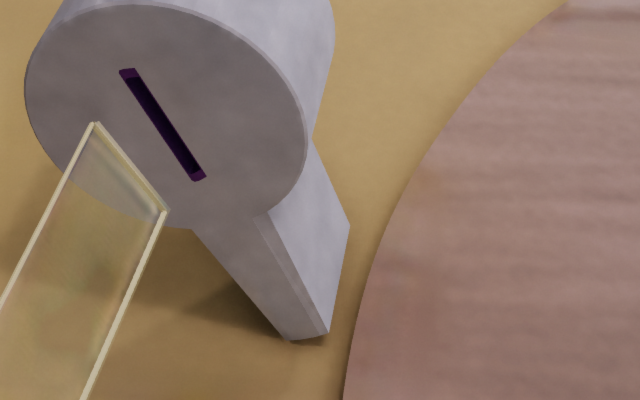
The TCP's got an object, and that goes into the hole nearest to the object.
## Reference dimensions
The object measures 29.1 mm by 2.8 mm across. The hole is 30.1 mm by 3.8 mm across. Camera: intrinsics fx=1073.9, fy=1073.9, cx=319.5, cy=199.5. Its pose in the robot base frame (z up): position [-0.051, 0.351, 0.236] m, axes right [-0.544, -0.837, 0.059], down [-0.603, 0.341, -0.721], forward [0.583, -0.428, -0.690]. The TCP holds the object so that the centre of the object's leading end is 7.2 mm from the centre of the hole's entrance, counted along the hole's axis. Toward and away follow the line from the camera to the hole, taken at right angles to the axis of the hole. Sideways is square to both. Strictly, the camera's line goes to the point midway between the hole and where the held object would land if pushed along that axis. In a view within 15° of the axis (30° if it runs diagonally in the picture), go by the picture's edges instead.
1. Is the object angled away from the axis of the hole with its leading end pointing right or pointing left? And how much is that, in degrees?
Right, 1.5 degrees

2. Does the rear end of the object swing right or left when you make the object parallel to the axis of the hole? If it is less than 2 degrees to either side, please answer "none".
none

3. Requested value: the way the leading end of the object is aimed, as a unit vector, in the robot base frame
[0.72, -0.69, 0.00]

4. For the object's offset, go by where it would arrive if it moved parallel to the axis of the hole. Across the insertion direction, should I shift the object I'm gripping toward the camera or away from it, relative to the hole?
I should shift it toward the camera.

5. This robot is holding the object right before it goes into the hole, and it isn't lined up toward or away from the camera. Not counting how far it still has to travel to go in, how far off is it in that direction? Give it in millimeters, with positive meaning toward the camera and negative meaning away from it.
-8.2 mm

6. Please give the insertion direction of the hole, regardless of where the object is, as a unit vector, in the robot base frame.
[0.74, -0.67, 0.00]

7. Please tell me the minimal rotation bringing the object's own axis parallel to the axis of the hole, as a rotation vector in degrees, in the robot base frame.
[0, 0, 2]

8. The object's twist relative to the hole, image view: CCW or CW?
CCW

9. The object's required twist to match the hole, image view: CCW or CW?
CW
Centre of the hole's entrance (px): [164, 126]
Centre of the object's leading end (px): [132, 163]
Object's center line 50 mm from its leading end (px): [55, 324]
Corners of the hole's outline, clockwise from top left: [124, 79], [138, 75], [201, 171], [188, 174]
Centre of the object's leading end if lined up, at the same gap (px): [156, 146]
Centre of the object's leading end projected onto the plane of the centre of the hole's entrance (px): [141, 143]
